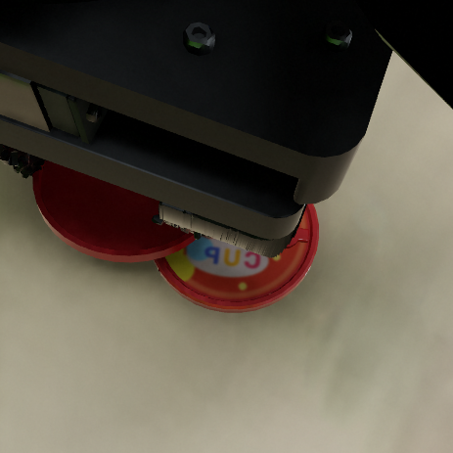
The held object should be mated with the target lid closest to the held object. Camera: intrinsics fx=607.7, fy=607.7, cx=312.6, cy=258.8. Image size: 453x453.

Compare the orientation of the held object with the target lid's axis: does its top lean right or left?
right
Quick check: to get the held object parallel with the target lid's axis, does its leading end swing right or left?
right
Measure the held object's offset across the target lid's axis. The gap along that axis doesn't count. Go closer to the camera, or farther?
Closer.
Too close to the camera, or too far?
Too far.
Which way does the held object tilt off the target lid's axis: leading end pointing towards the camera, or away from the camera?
towards
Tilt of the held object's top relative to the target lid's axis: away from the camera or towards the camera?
away
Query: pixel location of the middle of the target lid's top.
(235, 226)
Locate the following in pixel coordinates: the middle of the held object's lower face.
(131, 185)
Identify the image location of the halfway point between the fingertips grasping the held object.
(132, 180)
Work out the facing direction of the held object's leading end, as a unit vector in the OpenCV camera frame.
[-0.19, 0.47, 0.86]
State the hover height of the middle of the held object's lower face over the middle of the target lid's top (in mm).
6 mm
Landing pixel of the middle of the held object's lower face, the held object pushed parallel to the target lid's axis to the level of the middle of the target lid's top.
(134, 194)
